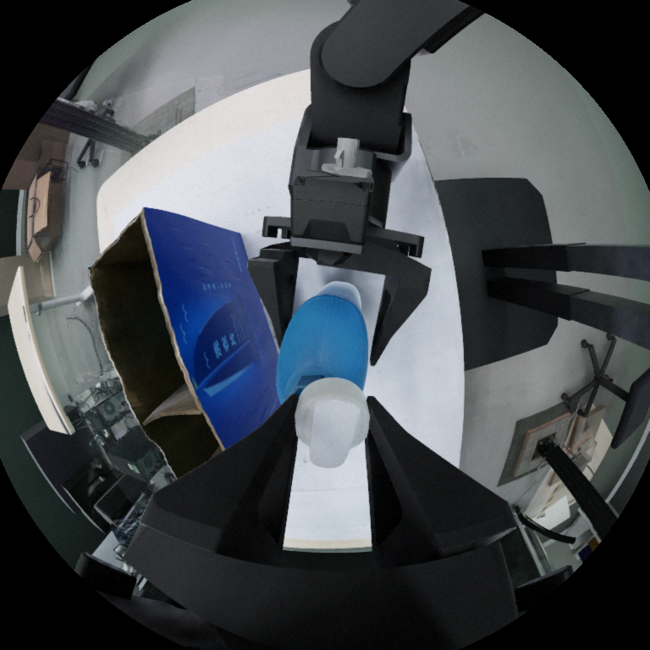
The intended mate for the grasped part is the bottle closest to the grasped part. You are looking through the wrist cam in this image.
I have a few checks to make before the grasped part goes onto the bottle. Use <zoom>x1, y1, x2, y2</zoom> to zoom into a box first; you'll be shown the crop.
<zoom>250, 340, 400, 490</zoom>
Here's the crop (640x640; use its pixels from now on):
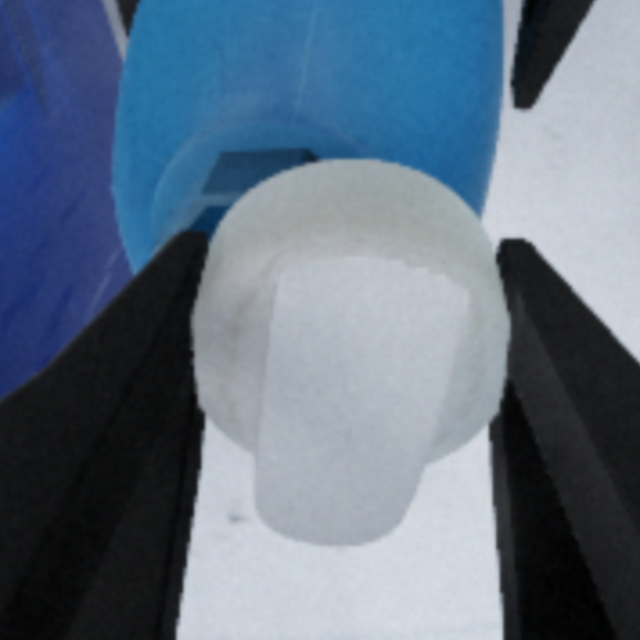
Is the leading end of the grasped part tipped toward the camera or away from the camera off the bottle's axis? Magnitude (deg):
toward, 3°
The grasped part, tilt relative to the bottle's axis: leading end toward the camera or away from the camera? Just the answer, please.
toward
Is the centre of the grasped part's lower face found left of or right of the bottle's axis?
right
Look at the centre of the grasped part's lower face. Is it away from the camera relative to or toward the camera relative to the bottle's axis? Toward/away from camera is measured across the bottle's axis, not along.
toward
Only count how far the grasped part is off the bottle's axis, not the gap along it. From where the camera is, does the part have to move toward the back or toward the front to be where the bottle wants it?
back
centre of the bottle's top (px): (263, 289)
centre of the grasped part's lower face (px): (350, 283)
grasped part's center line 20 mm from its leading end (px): (348, 411)
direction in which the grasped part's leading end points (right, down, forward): [0.03, -0.30, 0.95]
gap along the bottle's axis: 2 mm
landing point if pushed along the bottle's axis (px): (352, 272)
